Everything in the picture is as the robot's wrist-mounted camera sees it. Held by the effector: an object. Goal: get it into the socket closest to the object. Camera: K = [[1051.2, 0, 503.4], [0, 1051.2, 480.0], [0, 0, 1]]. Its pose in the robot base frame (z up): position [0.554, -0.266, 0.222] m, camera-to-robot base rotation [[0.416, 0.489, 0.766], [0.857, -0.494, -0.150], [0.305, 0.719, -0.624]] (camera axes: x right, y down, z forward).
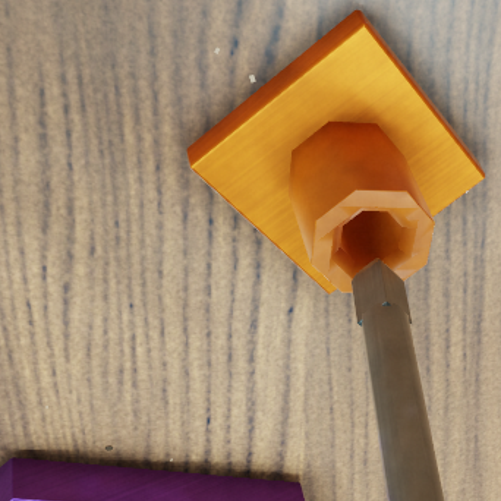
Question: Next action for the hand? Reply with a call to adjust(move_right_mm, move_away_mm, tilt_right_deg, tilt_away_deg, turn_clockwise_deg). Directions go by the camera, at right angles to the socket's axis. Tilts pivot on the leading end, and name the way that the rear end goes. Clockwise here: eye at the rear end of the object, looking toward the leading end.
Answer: adjust(1.7, 0.0, 7, 1, 0)
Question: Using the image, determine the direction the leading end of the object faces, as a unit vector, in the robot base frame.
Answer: [0.04, 0.12, -0.99]
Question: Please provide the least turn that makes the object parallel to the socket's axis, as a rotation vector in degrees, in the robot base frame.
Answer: [-7, 2, 0]
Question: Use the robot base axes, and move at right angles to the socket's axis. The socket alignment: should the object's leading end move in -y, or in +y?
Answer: +y
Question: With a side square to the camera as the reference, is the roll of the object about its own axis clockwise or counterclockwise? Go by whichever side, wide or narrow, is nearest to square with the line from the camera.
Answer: counterclockwise
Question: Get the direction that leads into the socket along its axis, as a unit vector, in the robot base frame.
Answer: [0.00, 0.00, -1.00]
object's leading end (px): (376, 273)
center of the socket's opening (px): (373, 243)
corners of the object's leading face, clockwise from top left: (352, 273), (377, 253), (399, 273), (374, 292)
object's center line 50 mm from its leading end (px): (406, 448)
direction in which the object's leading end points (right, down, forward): [-0.19, -0.75, 0.63]
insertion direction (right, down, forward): [-0.30, -0.72, 0.62]
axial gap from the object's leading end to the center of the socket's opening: 10 mm
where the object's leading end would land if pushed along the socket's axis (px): (366, 246)
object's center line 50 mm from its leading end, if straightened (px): (440, 439)
